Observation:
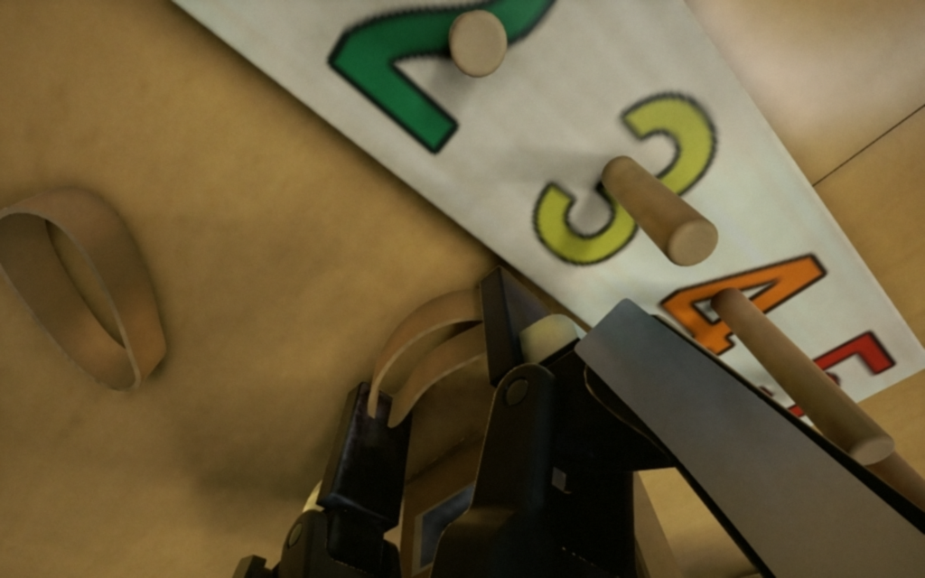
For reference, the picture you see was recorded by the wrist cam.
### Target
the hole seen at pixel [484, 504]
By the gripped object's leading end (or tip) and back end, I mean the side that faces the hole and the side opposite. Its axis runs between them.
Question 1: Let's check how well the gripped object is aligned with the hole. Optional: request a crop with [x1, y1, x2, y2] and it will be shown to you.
[300, 148, 730, 578]
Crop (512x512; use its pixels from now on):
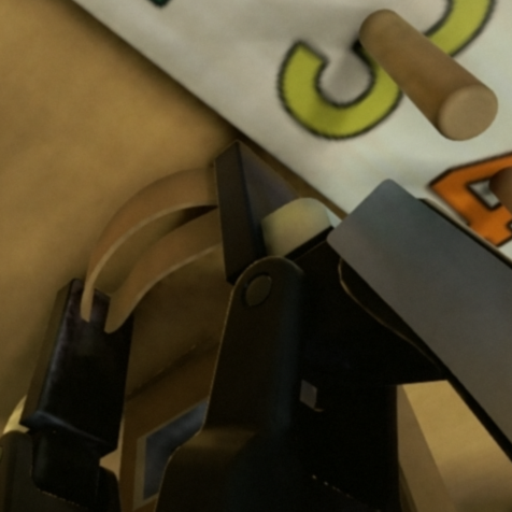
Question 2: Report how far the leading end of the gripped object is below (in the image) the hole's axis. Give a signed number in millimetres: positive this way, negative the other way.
-28.0
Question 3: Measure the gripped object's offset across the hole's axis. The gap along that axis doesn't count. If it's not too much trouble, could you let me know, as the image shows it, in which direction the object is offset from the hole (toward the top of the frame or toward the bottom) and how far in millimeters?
Toward the top of the frame, 28.0 mm
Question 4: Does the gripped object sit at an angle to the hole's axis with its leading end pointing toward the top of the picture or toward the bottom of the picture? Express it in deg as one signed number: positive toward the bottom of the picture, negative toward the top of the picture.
-0.3
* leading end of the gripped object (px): (179, 264)
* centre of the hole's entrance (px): (219, 424)
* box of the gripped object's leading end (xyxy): [108, 186, 263, 336]
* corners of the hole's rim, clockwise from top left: (146, 437), (301, 343), (318, 408), (143, 500)
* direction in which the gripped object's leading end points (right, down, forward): [0.71, 0.57, 0.41]
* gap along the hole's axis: 34.4 mm
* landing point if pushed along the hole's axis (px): (269, 326)
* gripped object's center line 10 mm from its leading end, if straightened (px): (148, 243)
